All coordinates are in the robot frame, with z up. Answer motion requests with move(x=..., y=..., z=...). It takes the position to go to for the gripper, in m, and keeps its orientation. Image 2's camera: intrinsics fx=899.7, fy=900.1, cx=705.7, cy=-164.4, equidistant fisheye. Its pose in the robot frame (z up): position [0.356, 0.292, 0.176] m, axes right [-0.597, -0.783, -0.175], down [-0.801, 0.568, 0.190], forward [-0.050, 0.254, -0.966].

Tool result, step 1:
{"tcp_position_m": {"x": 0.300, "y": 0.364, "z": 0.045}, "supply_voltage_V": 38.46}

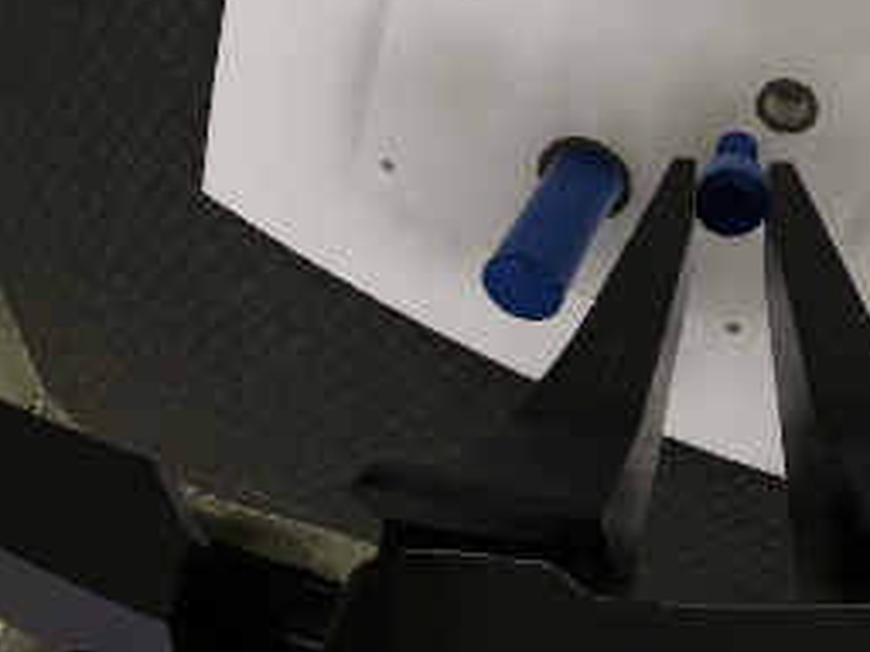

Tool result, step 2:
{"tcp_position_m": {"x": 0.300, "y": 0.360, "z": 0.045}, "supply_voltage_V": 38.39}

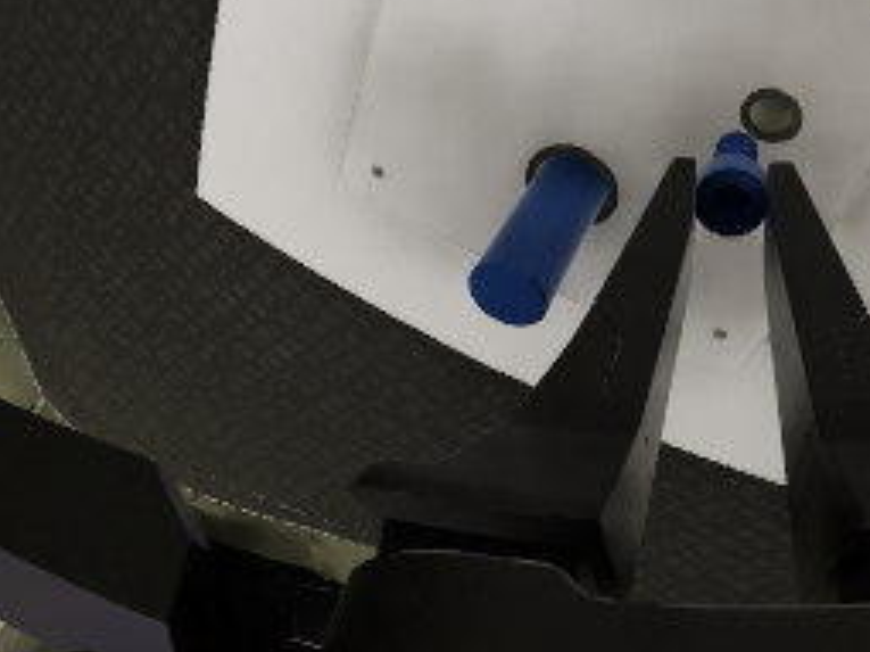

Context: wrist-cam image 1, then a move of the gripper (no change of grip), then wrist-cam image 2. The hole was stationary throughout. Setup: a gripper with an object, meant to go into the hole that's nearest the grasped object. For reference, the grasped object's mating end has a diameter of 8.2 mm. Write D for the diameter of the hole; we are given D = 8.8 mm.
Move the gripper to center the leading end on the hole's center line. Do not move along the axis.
move(x=0.299, y=0.354, z=0.045)
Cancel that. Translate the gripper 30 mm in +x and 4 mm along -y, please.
move(x=0.330, y=0.356, z=0.045)
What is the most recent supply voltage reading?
38.39 V
